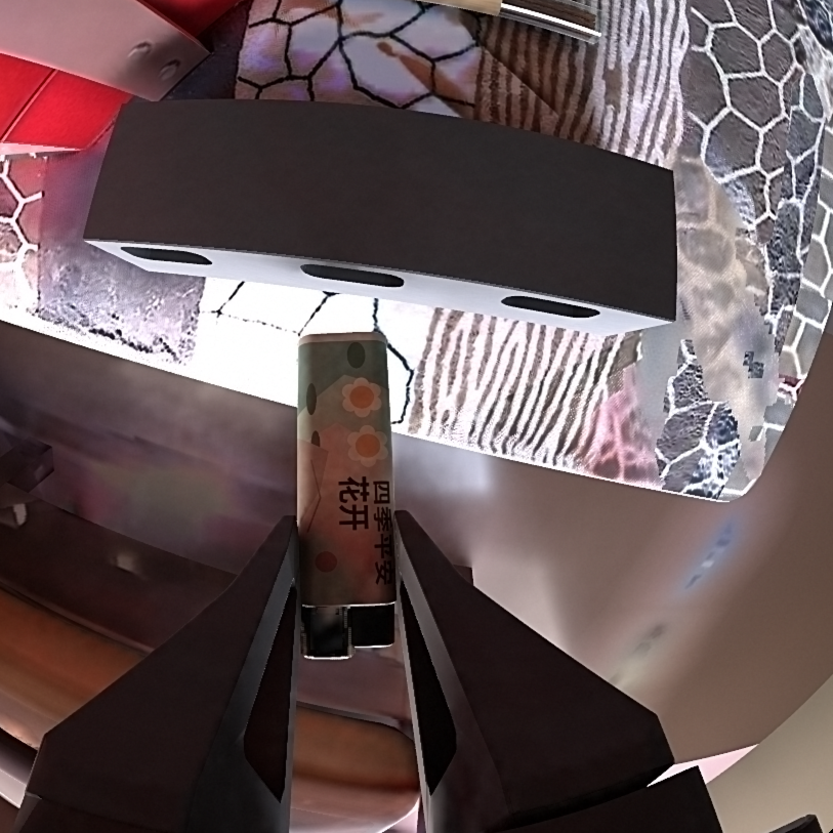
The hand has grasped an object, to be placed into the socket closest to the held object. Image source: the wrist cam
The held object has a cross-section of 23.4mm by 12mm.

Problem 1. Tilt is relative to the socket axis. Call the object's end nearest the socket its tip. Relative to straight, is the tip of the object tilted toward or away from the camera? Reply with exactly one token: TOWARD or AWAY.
AWAY
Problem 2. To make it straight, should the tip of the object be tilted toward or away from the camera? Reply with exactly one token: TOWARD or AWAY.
TOWARD
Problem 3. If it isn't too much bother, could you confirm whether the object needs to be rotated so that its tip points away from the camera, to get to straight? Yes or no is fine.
No
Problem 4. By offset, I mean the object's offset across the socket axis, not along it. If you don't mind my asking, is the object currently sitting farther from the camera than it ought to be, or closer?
closer
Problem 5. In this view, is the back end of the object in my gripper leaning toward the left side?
No
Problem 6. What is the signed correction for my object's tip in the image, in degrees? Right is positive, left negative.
9.3°
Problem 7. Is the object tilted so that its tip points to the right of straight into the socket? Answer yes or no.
no
